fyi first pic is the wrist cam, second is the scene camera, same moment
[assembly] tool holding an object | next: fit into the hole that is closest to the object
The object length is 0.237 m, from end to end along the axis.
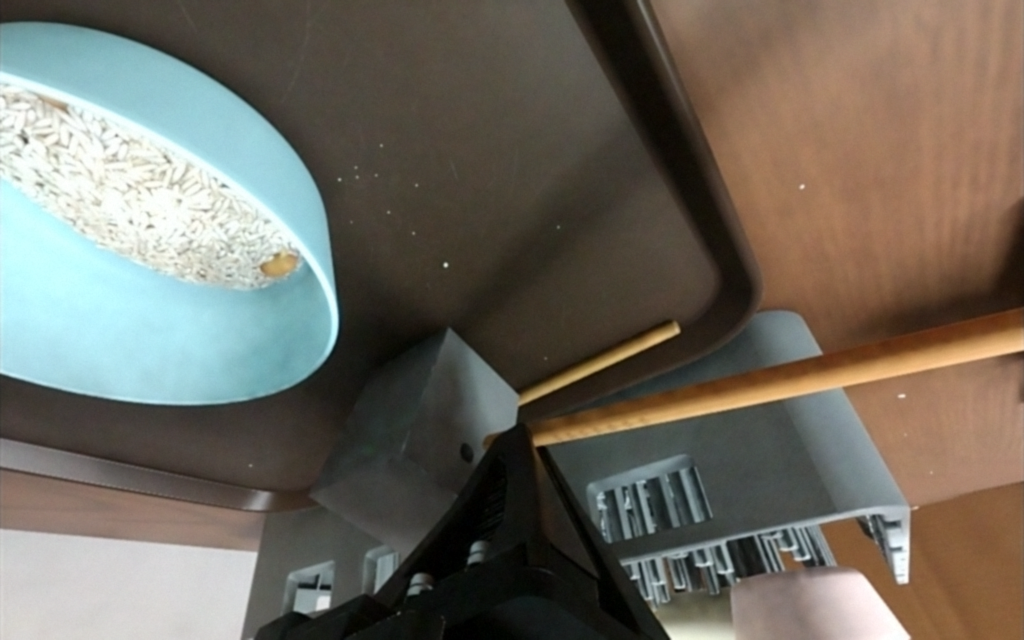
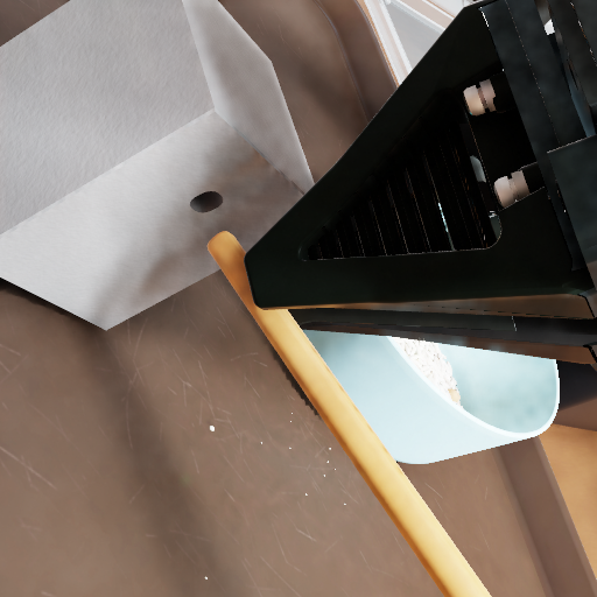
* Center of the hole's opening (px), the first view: x=467, y=453
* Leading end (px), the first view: x=488, y=444
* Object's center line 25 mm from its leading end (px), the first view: x=530, y=435
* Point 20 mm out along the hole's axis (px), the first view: x=503, y=437
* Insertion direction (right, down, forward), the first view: [-0.78, 0.43, 0.45]
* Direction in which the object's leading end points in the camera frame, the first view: [-0.66, 0.32, 0.68]
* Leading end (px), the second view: x=218, y=239
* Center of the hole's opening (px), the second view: x=206, y=202
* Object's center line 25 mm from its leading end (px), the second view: x=270, y=313
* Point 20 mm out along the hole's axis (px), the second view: x=225, y=267
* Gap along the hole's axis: 12 mm
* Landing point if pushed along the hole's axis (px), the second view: x=208, y=201
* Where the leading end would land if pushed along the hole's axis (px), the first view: x=466, y=453

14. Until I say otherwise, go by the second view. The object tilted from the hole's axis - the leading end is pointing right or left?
Left

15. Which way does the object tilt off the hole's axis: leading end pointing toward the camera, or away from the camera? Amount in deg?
1° away

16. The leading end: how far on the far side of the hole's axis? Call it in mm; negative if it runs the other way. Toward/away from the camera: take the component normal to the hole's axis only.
0
